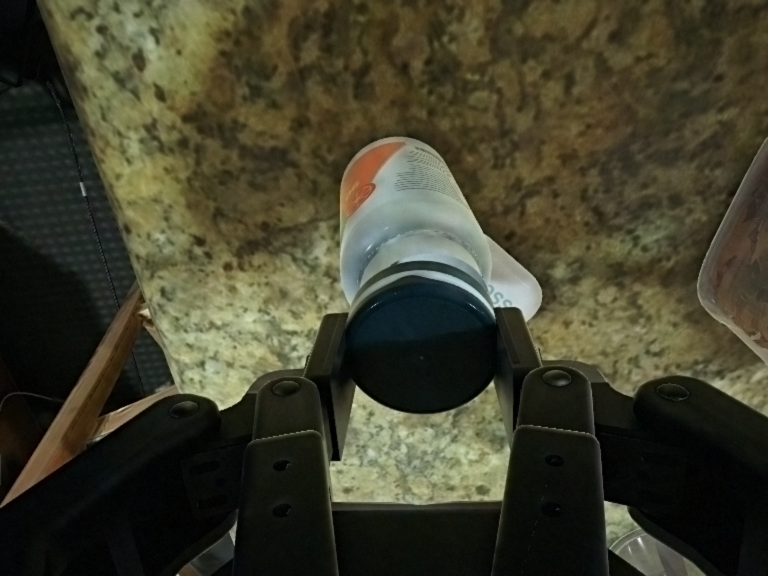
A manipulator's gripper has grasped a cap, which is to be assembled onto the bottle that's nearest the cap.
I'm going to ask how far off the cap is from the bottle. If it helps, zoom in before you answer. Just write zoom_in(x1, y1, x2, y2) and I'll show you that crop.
zoom_in(220, 130, 530, 440)
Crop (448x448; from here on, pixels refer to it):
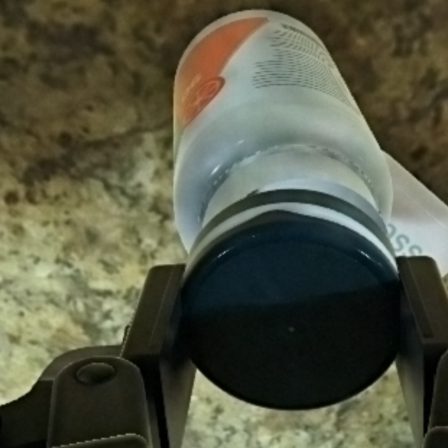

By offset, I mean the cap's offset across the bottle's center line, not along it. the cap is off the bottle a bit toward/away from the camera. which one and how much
toward, 3.2 mm

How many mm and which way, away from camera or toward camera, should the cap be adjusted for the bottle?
3.2 mm away from the camera.

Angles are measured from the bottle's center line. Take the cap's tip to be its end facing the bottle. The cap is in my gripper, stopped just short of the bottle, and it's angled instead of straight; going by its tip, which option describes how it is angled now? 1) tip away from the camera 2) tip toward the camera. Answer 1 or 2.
1

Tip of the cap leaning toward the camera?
No

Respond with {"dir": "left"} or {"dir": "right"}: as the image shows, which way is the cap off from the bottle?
{"dir": "left"}

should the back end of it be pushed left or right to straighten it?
right

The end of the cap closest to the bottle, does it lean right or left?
It leans right.
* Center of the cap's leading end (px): x=291, y=282
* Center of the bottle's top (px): x=298, y=263
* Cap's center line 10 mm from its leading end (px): x=291, y=313
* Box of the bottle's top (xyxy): [204, 179, 390, 337]
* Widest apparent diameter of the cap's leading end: 214 px
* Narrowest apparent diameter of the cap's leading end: 178 px
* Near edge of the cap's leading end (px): x=270, y=188
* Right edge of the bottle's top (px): x=391, y=243
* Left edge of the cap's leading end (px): x=188, y=298
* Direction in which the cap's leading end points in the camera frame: [0.06, -0.50, 0.87]
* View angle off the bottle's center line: 34°
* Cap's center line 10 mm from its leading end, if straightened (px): x=297, y=314
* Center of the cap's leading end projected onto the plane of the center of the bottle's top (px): x=285, y=252
